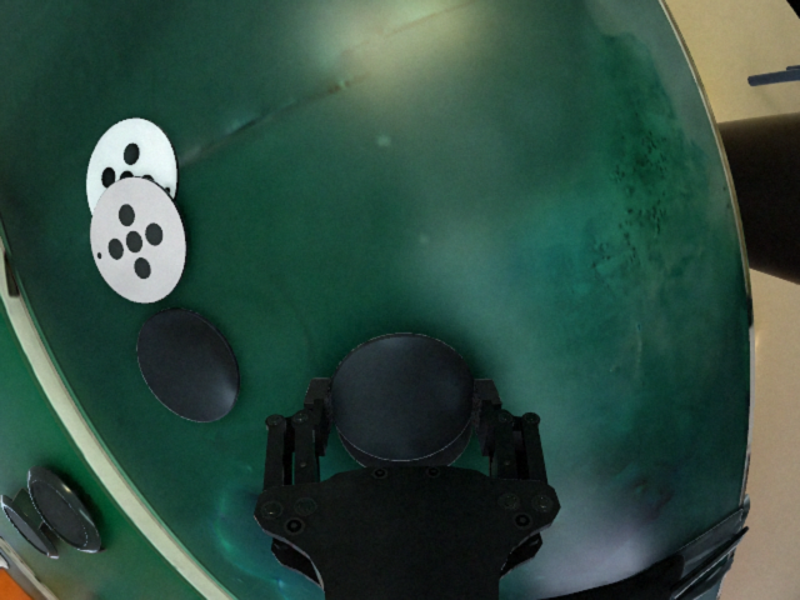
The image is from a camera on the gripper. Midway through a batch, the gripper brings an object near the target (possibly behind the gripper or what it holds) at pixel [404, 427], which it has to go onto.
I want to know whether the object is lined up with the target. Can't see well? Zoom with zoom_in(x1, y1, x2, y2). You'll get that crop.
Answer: zoom_in(270, 240, 590, 560)
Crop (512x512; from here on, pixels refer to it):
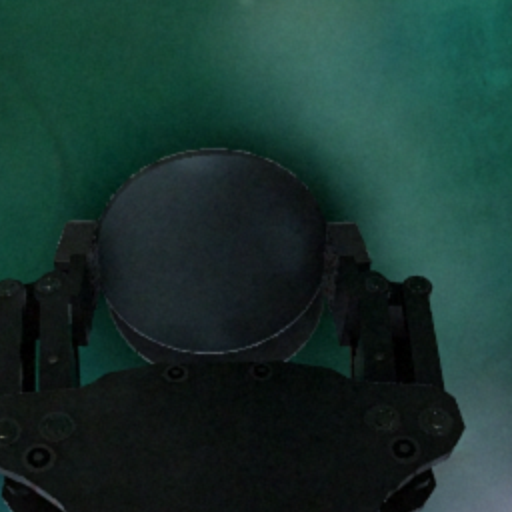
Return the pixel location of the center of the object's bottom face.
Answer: (212, 256)
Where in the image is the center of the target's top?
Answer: (215, 299)
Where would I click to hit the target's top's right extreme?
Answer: (325, 305)
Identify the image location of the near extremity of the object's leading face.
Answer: (219, 147)
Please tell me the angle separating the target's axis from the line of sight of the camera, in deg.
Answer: 34 deg
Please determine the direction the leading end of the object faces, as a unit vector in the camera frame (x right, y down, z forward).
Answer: [-0.04, -0.29, 0.96]
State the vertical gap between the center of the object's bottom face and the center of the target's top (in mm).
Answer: 4.5 mm
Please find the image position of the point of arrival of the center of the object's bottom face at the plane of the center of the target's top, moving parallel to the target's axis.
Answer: (212, 248)
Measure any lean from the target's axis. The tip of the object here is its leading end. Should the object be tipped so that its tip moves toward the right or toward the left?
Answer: Its tip should move toward the right.
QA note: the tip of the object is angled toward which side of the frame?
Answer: Left
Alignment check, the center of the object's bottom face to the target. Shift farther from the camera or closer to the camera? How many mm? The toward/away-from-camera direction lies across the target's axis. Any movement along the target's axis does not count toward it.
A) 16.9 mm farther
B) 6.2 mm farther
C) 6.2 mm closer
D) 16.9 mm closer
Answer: A
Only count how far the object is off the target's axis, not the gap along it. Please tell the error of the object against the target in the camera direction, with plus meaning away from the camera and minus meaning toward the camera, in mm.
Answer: -16.9 mm
